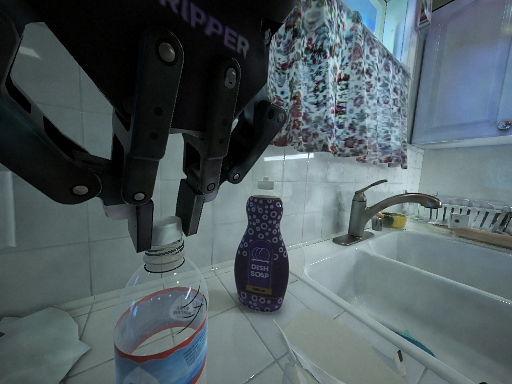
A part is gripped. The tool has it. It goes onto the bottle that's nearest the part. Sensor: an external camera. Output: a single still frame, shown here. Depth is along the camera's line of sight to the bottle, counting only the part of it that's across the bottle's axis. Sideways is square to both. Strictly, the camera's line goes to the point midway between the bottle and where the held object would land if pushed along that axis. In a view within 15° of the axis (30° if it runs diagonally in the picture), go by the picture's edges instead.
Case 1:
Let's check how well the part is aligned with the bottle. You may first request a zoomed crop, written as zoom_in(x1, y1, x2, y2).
zoom_in(120, 200, 220, 300)
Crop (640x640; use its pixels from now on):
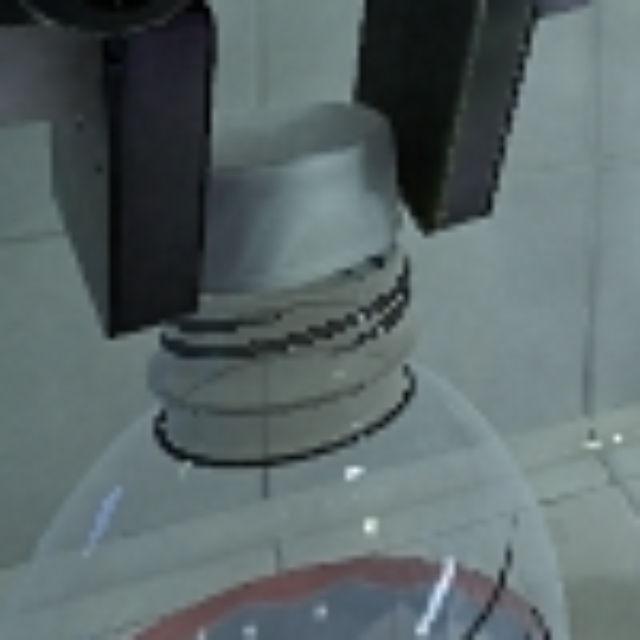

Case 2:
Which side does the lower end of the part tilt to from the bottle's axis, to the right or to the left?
Right

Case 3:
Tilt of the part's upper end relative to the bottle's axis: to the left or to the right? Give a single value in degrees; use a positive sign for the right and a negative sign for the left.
-4

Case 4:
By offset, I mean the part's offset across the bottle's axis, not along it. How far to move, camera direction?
3 mm away from the camera.
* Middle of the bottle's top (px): (289, 258)
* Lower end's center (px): (275, 245)
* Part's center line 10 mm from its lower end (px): (267, 157)
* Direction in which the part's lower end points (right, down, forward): [0.01, 0.99, 0.14]
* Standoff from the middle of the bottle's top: 3 mm
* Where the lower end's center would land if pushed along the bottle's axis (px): (276, 271)
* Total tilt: 4°
